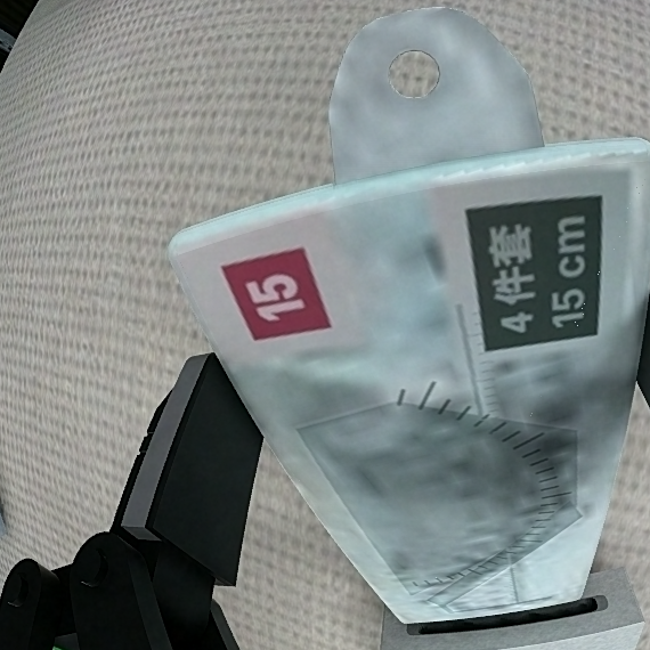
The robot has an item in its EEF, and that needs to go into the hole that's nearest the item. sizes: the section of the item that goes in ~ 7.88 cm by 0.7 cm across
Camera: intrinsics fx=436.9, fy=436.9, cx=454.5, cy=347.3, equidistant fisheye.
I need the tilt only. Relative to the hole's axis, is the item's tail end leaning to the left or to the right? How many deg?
0°
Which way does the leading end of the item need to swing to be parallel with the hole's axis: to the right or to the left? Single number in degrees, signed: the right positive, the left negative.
0
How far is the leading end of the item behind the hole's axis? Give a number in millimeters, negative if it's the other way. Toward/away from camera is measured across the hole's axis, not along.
3.3
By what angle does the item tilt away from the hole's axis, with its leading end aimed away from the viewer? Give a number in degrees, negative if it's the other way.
13
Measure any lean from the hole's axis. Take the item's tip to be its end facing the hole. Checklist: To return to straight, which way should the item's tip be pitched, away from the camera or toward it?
The tip should be pitched 13° toward the camera.
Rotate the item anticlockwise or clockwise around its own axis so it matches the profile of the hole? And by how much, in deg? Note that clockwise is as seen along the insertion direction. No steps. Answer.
clockwise, 1°
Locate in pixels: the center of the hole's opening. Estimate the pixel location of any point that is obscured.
(507, 619)
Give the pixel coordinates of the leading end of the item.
(490, 609)
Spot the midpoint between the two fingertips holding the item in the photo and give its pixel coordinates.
(433, 345)
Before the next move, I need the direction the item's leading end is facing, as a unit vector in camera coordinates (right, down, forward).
[0.12, 0.78, 0.62]
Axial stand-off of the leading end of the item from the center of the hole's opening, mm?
5.4 mm
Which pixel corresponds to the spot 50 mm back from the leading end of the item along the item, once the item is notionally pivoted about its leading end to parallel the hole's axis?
(478, 539)
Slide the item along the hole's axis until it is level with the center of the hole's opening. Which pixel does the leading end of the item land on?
(491, 615)
